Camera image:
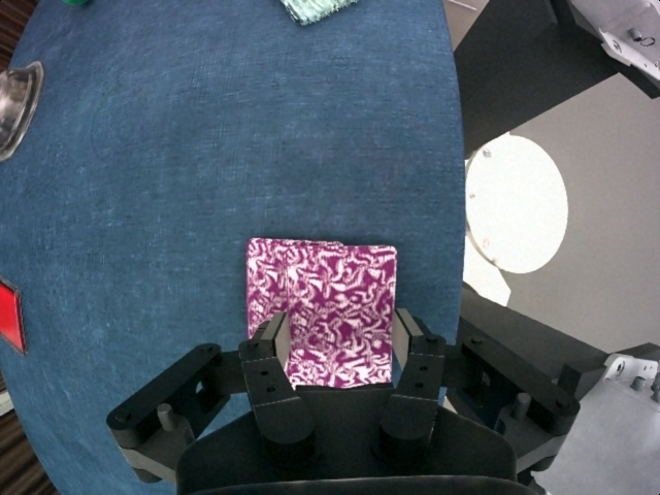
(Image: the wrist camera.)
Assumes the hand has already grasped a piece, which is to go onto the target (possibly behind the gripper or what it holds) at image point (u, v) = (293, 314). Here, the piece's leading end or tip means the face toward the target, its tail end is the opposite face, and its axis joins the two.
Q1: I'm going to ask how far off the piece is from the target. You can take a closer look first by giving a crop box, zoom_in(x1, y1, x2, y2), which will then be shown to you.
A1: zoom_in(160, 140, 510, 490)
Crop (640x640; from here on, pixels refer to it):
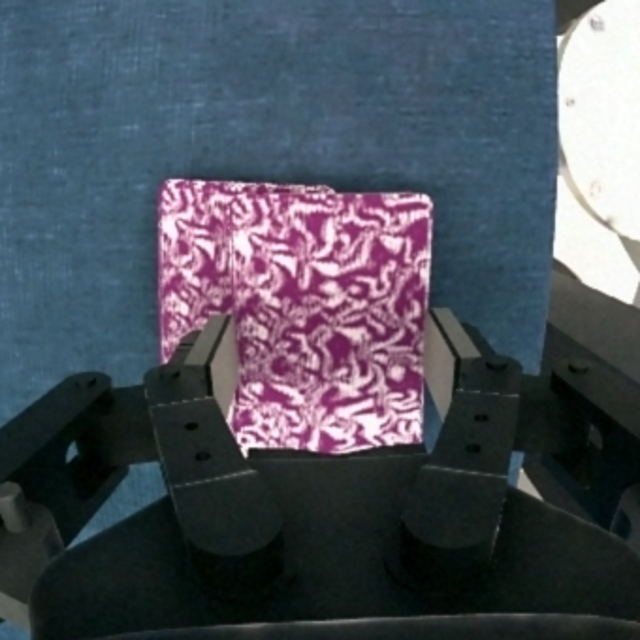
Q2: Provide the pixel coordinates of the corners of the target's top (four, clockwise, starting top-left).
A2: [161, 178], [342, 189], [323, 441], [161, 426]
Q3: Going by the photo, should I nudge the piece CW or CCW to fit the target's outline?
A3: Nudge it 4° CW.
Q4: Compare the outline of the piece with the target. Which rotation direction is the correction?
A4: Clockwise
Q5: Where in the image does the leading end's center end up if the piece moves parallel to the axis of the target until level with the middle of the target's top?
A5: [329, 327]
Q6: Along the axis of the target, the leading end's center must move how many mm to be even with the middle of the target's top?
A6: 12.9 mm
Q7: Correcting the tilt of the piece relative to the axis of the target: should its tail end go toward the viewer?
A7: Yes
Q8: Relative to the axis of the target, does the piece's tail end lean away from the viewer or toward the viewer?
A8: Away
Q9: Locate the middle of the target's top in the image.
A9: [244, 318]
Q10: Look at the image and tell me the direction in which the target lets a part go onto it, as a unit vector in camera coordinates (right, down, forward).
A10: [0.01, -0.06, 1.00]
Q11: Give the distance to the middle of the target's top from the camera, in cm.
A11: 17.3 cm
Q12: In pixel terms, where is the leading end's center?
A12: [330, 339]
